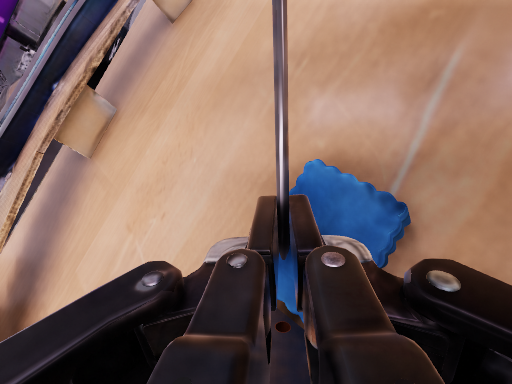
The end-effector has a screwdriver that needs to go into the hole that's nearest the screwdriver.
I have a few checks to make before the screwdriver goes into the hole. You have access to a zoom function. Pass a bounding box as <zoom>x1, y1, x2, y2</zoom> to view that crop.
<zoom>200, 190, 380, 370</zoom>
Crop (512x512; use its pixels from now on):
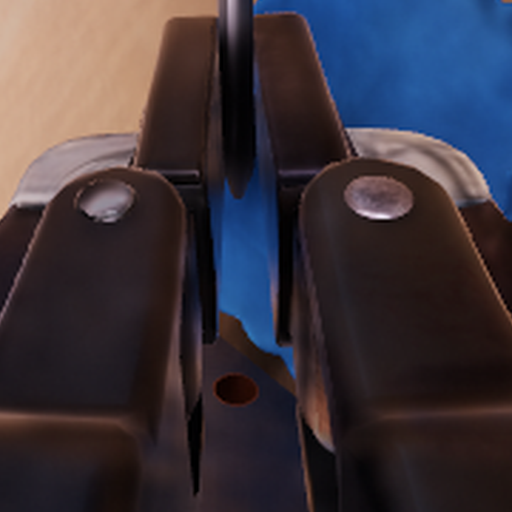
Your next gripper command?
Swing the screwdriver's tail end 3 degrees right and 5 degrees away from the camera, pivoting on its leading end. Shift the screwdriver 0.0020 m away from the camera. Then guide it straight in.
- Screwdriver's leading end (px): (238, 196)
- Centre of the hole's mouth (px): (235, 389)
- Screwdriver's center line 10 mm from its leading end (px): (235, 129)
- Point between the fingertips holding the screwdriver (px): (237, 83)
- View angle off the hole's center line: 51 degrees
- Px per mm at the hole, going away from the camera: 4.9
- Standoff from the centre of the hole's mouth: 0.0318 m
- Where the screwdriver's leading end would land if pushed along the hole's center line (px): (234, 399)
